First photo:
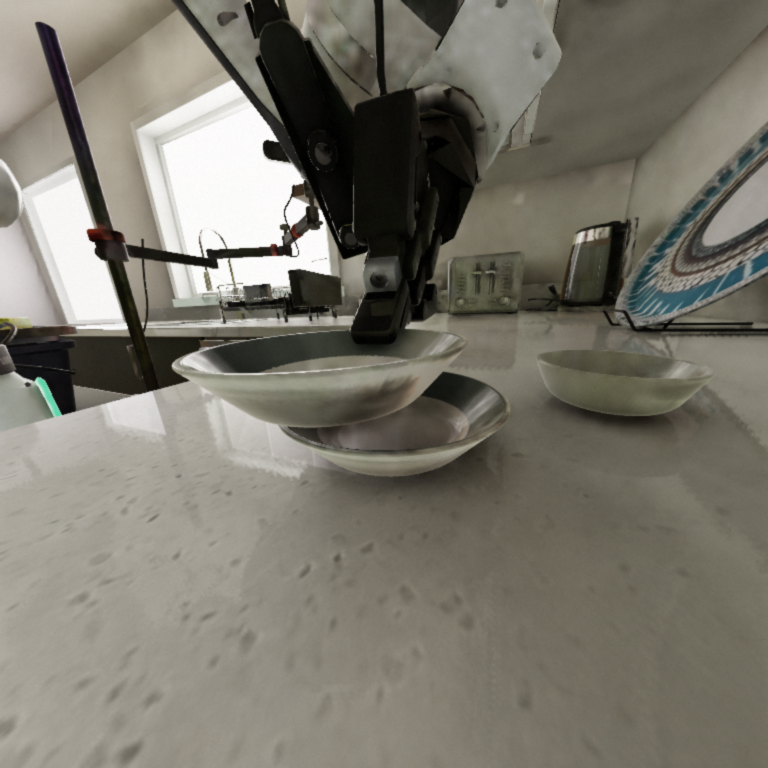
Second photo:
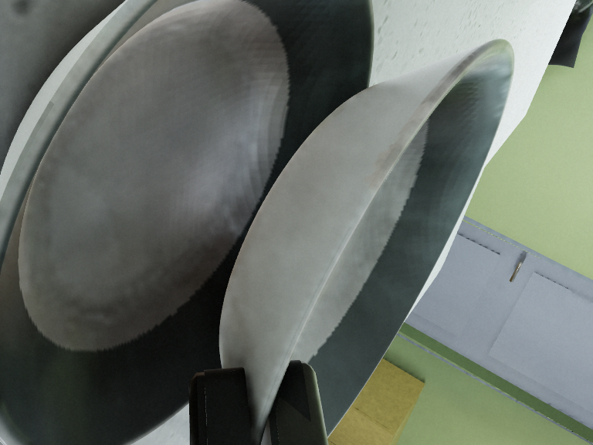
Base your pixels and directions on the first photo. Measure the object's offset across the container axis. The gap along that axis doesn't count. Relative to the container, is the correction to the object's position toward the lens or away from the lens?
Away from the lens
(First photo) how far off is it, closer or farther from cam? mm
closer, 11 mm
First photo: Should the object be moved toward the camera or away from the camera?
away from the camera
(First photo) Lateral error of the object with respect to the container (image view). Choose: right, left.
Left
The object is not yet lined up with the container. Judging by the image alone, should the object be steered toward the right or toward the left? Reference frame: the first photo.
Toward the right
